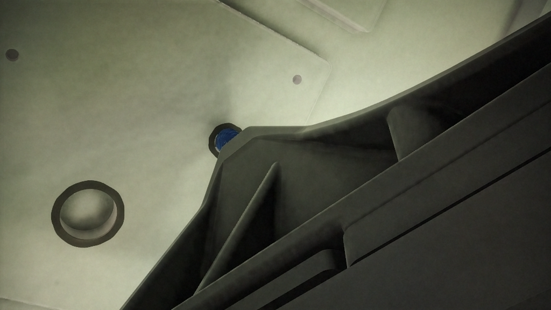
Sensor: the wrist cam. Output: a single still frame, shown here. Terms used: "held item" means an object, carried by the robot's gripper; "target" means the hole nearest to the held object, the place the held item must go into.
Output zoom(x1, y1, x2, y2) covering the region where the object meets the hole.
zoom(160, 90, 260, 190)
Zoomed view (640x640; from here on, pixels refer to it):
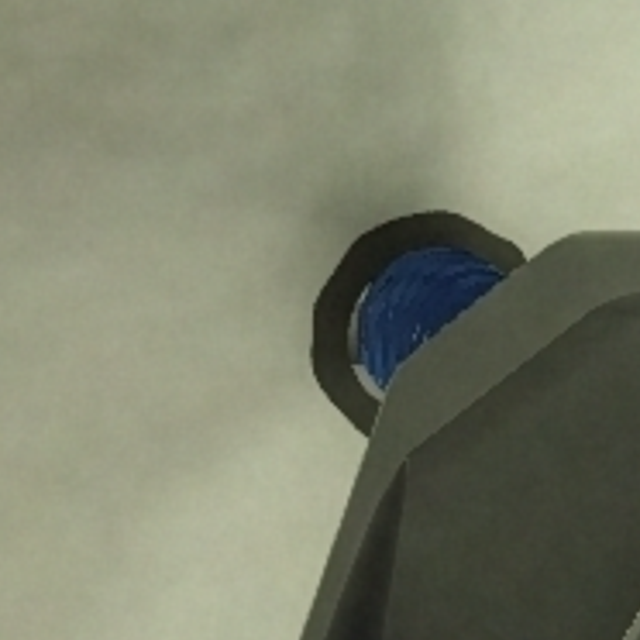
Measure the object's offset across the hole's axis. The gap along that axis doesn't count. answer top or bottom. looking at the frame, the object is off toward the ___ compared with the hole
top
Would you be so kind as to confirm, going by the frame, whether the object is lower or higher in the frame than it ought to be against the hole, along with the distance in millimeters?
Higher, 2.1 mm
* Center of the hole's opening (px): [429, 333]
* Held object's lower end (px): [430, 323]
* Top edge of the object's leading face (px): [428, 241]
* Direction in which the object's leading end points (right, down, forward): [-0.39, -0.27, 0.88]
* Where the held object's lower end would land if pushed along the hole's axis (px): [398, 297]
